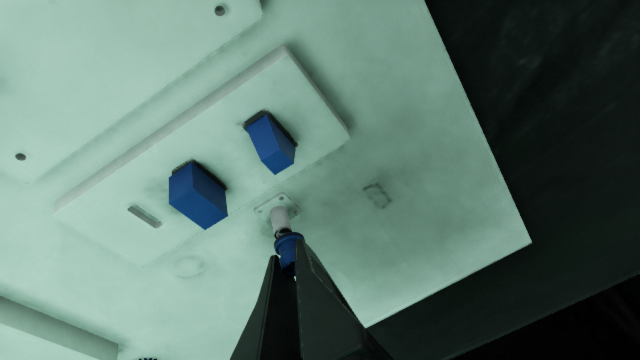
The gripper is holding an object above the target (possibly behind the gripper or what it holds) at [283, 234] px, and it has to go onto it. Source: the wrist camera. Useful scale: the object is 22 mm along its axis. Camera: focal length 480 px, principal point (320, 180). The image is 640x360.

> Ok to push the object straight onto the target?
Not yet. Swing the object's tail end 3 degrees left and 4 degrees to the near side, pivoting on its leading end. Move the object 1.7 mm left and 1.6 mm to the near side. Then slide it straight on.
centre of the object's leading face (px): (288, 241)
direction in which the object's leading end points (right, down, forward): [-0.28, -0.70, 0.66]
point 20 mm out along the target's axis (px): (291, 269)
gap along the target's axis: 3.2 mm
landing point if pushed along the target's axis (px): (287, 236)
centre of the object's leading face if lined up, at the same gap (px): (284, 240)
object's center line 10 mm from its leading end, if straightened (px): (292, 258)
